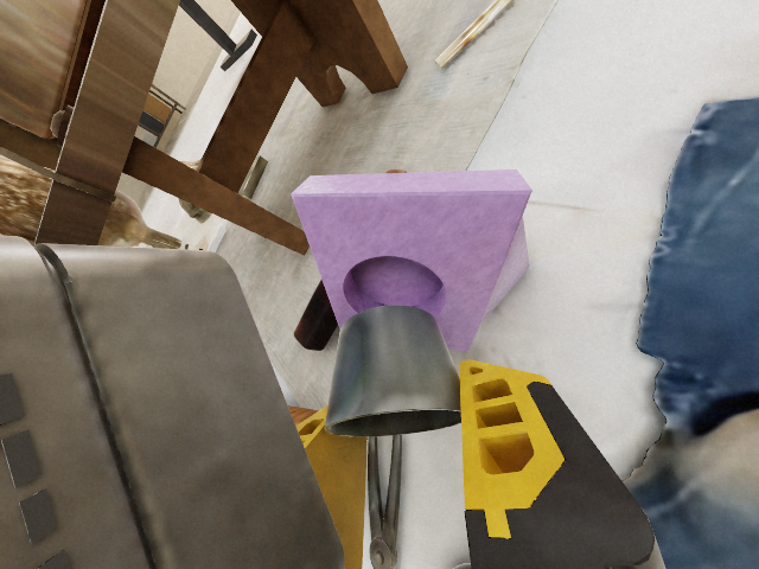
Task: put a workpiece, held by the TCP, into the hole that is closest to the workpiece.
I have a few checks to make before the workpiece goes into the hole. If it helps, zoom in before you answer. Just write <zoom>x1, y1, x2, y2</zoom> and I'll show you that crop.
<zoom>260, 240, 550, 530</zoom>
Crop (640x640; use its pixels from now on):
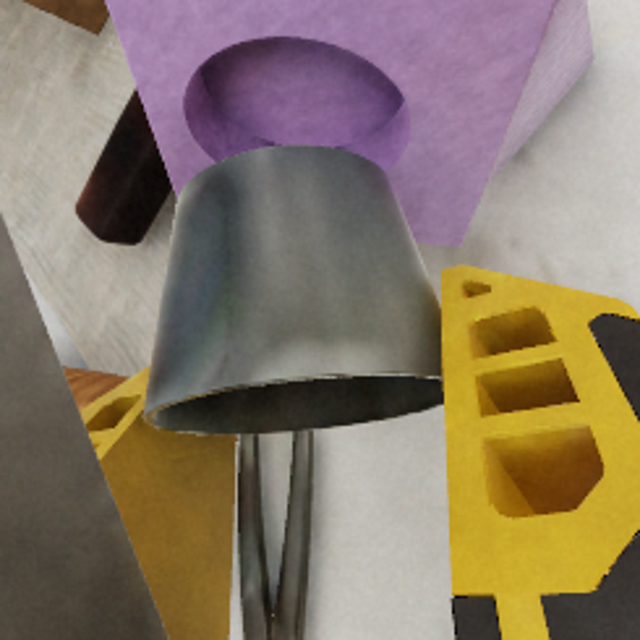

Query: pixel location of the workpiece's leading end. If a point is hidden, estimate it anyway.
(283, 200)

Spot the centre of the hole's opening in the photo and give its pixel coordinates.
(293, 127)

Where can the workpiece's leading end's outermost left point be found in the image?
(177, 204)

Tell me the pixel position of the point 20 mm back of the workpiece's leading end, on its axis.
(292, 283)

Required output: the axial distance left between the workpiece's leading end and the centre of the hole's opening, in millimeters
17.5

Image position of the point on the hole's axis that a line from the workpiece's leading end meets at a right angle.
(283, 182)

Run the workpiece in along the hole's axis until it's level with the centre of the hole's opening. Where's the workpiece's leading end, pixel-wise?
(292, 145)

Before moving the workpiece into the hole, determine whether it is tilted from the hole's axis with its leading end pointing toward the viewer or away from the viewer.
Toward

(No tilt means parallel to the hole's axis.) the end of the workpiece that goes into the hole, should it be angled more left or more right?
right

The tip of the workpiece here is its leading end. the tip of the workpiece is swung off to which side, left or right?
left

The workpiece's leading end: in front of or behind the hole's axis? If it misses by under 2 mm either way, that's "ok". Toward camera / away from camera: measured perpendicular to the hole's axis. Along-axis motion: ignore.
Behind

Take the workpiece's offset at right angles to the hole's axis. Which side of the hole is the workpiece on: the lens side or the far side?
the far side

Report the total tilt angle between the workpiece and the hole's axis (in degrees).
14
